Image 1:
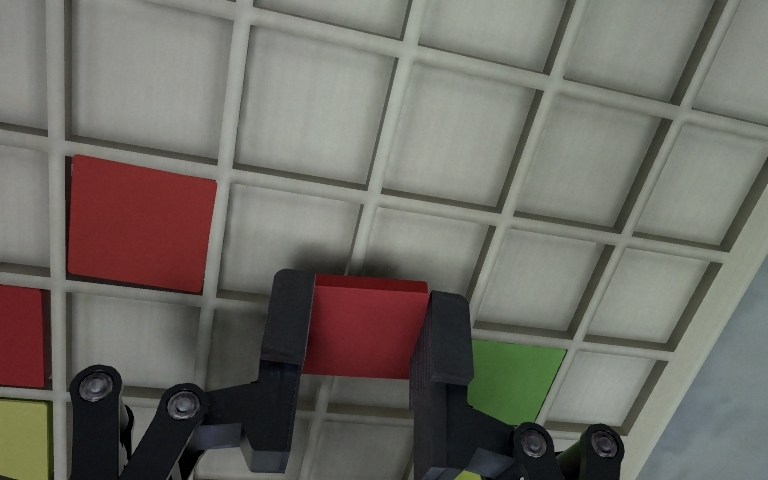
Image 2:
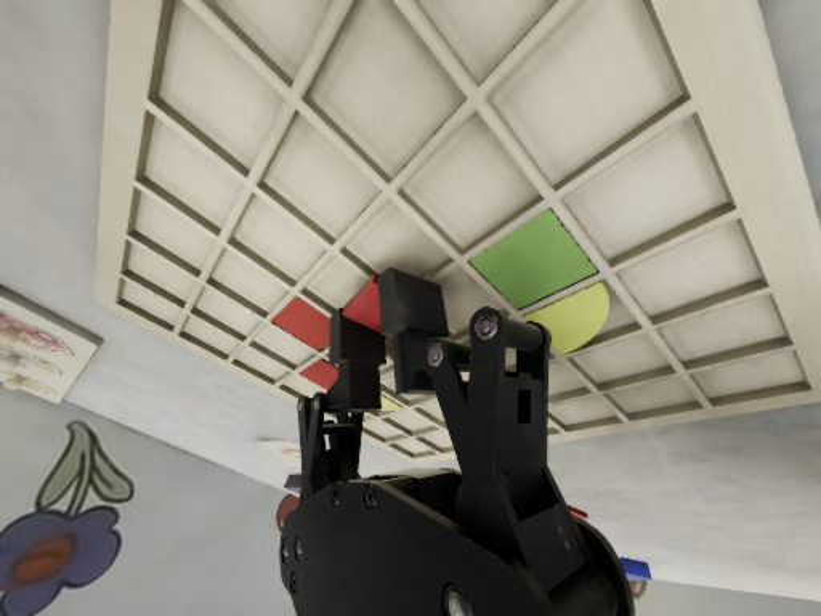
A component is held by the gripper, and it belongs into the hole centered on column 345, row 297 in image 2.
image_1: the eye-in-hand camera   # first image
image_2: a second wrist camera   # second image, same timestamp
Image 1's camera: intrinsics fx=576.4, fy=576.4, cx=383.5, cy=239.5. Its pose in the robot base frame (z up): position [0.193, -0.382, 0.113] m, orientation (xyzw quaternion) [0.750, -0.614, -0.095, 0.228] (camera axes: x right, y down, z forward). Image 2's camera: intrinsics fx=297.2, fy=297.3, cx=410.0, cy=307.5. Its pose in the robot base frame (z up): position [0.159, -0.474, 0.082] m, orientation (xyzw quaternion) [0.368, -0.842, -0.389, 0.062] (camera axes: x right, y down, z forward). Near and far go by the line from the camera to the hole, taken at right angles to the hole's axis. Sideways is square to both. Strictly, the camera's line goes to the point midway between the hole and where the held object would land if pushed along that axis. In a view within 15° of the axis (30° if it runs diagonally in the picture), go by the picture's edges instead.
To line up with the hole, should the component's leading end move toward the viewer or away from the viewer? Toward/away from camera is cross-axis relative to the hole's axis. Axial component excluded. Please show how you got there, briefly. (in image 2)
Image 2: leading end at (390, 307), hole at (345, 297)
Image 1: leading end at (358, 323), hole at (288, 252)
Let g be the gap along the axis, d the offset away from image 2's camera, and s the offset to the right in image 2
s ≈ 16.1 mm
In image 2 it looks -3.3 mm out along the axis: 0.75 g + 0.66 d - 0.06 s = -3.3
In image 1 it looks 14.9 mm across the axis (right is positive): -0.97 d + 0.23 s = 14.9
Solving: g = 7.0 mm, d = -11.5 mm
Final answer: Away
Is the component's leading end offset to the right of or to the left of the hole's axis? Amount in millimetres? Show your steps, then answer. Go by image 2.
Leading end at (390, 307), hole at (345, 297)
Gap along the axis ≈ 7.0 mm
Pushed straight in, it lands at (394, 294)
Its miss has a component of 44.3 px to the right
Scale that way ≈ 2.75 px/mm
Offset = 44.3 / 2.75 = 16.1 mm
Final answer: Right, 16.1 mm
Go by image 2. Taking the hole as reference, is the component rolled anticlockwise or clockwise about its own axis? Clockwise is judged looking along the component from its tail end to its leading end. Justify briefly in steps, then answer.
Across its leading end, its midline runs from (356, 292) to (421, 321)
Matched to the hole, that would run from (358, 290) to (418, 323)
So it's rolled about 8° anticlockwise
Final answer: Anticlockwise
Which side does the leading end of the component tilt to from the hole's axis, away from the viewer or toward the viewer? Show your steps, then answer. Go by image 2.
Leading end at (390, 307)
10 mm back along its center line: (386, 333)
If it were straight, that would be at (383, 329)
The difference has a component of 2.6 px away from the viewer
At about 1.96 px/mm, that's 2.6 / 1.96 = 1.3 mm
Its tail end leans asin(1.3 / 10) = 7° that way, so its leading end points toward the viewer
Final answer: Toward
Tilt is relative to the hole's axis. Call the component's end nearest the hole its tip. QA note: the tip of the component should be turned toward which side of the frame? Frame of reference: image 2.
Right
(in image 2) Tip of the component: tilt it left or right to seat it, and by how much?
Right by 8°
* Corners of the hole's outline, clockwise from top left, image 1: (229, 182), (364, 203), (339, 312), (215, 298)
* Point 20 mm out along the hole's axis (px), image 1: (287, 306)
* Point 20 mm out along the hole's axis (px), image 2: (325, 338)
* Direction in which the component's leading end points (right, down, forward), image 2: [0.09, -0.82, 0.56]
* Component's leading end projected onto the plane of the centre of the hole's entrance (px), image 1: (355, 304)
